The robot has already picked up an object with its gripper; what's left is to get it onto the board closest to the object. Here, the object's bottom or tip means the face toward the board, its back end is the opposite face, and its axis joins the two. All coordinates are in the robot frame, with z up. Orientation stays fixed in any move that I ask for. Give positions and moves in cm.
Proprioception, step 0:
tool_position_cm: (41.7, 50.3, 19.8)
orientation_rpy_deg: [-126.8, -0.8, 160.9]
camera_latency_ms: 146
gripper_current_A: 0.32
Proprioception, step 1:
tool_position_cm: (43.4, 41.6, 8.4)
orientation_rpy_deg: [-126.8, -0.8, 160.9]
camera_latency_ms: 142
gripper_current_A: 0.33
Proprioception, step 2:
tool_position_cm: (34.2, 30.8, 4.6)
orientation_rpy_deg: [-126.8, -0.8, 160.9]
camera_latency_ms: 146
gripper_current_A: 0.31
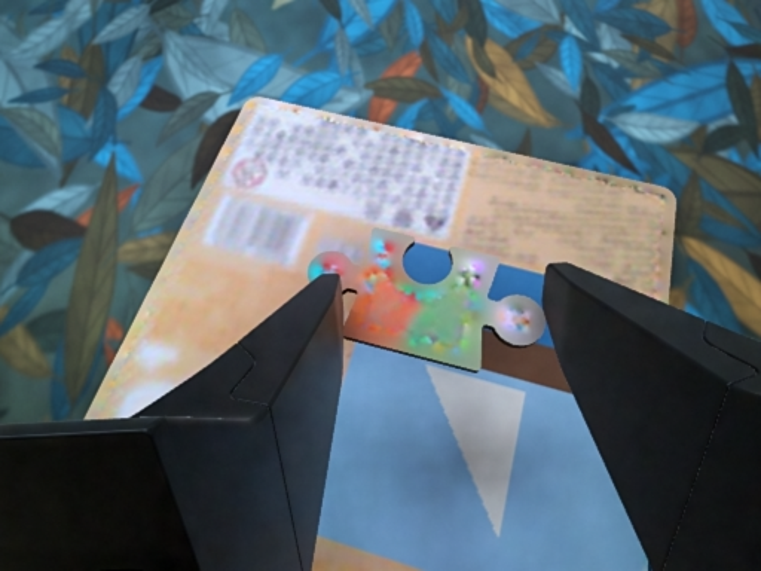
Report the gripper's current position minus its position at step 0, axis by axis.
(-7.5, -19.5, -15.2)
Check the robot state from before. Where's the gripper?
(34.2, 30.8, 4.6)
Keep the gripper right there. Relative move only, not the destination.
(0.0, 0.0, 0.0)
